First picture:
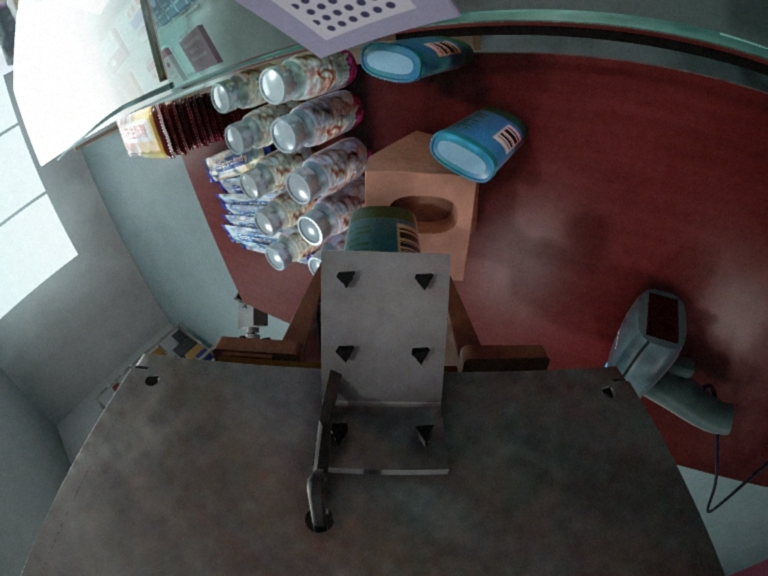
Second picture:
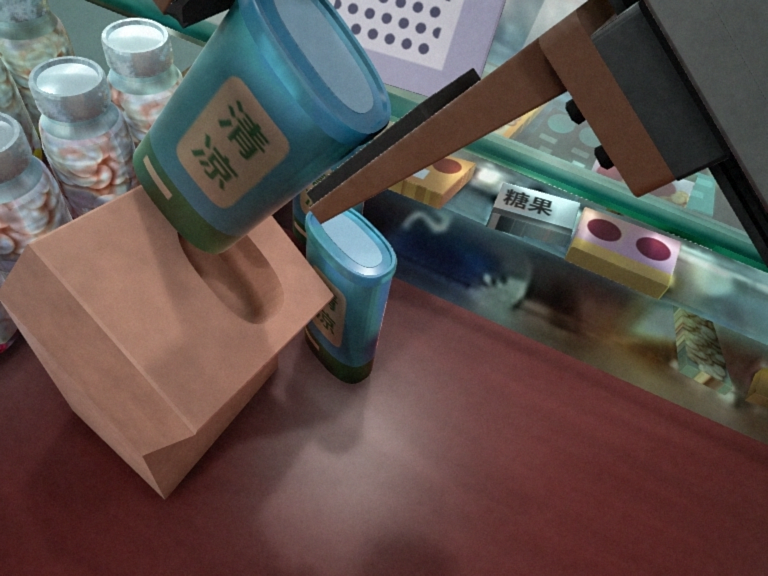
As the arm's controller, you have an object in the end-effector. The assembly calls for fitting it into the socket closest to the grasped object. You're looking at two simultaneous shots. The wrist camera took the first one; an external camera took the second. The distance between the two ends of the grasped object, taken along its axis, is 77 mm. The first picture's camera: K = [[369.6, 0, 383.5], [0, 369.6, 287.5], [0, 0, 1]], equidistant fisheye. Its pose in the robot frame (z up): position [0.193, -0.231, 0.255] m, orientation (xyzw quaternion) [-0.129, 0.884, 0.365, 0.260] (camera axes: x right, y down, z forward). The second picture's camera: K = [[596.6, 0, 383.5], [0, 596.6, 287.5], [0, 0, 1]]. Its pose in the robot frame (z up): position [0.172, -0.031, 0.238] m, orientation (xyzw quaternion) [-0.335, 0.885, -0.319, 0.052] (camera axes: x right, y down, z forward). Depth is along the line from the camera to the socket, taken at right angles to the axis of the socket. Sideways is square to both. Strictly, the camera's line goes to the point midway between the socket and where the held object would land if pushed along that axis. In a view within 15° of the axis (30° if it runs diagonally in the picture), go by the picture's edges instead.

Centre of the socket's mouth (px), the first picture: (423, 215)
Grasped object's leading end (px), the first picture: (382, 222)
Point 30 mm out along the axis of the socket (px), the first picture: (427, 234)
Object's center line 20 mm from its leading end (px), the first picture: (382, 238)
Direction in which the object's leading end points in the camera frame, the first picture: [0.00, -0.60, 0.80]
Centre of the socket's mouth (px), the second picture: (233, 265)
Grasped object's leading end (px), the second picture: (188, 196)
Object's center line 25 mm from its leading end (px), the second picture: (222, 160)
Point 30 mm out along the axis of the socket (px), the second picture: (282, 226)
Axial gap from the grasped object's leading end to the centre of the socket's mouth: 0.75 cm
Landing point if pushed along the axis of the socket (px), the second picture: (177, 207)
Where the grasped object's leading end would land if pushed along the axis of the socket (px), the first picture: (383, 217)

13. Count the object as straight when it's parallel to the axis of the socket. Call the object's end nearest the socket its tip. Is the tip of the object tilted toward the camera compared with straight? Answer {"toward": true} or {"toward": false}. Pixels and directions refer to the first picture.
{"toward": true}

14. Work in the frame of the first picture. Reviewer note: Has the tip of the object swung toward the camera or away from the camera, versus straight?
The tip has swung 5.1° toward the camera.

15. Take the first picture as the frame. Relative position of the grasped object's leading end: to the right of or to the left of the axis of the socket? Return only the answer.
Left

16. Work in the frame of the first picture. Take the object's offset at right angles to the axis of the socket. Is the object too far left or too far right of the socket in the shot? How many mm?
Left, 24.4 mm
